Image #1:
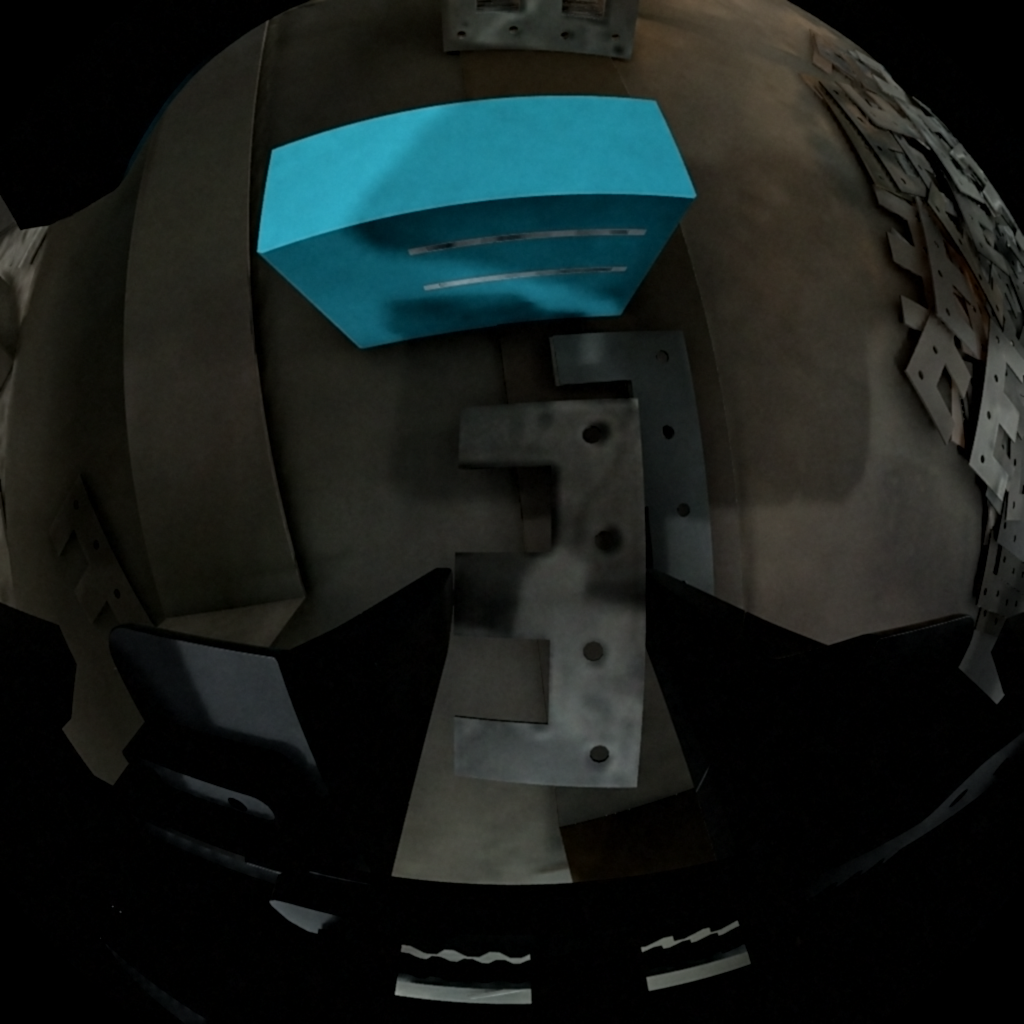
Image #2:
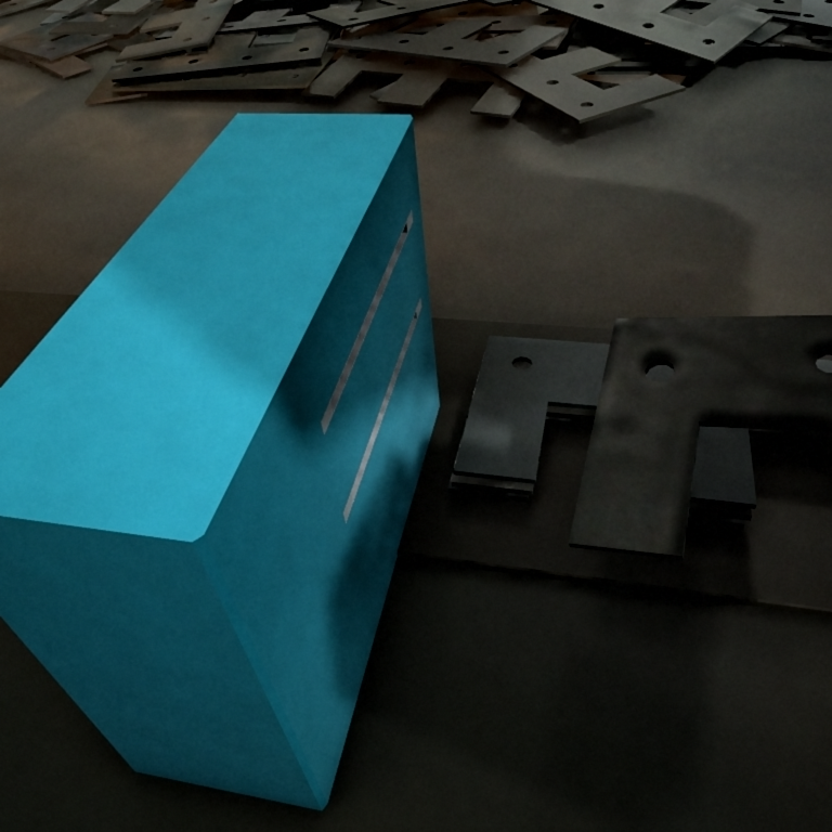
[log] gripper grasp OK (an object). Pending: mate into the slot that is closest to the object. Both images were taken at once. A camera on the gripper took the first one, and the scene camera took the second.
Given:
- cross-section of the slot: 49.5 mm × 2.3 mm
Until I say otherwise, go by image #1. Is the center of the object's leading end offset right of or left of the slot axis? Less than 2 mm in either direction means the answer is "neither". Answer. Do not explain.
neither

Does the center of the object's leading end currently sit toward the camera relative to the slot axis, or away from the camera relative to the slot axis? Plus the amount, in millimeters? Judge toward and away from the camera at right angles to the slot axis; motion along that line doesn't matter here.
Away, 3 mm

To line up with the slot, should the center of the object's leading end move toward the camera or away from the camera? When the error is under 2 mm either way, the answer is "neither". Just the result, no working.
Toward

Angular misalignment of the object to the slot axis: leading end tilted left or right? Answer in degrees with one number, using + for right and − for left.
7

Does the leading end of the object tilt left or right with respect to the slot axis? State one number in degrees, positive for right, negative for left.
7

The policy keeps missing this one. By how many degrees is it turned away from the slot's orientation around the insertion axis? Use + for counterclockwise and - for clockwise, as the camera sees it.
11°

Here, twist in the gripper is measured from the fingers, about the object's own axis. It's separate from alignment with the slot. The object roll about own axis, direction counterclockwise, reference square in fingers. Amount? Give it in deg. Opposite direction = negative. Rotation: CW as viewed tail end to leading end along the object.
12

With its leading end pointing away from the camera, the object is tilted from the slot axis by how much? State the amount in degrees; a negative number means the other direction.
13

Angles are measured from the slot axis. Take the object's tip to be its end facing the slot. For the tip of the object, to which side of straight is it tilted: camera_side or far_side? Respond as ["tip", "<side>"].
["tip", "far_side"]

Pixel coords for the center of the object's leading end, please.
(547, 402)

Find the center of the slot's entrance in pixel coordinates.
(526, 274)

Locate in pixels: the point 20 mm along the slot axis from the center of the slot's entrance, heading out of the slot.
(537, 337)

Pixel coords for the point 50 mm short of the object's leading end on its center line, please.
(547, 591)

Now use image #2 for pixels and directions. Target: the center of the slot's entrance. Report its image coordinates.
(388, 395)

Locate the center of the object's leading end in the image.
(594, 423)

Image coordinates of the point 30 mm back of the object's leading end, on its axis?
(779, 431)

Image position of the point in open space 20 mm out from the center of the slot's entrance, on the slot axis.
(494, 404)

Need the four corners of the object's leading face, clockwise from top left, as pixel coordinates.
(615, 318), (616, 323), (570, 547), (568, 543)

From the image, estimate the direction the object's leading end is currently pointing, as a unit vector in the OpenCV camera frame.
[-0.90, -0.04, 0.44]

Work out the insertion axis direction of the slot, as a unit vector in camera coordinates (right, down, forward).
[-0.97, -0.09, 0.22]

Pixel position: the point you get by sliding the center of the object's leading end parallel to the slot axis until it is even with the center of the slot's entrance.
(390, 404)

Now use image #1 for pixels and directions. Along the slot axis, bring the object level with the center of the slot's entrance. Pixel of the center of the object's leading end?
(528, 279)

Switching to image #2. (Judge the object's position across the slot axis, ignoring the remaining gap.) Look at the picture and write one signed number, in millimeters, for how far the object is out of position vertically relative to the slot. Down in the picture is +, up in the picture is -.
+2 mm

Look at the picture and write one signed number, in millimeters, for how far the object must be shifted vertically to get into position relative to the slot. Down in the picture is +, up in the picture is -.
-2 mm
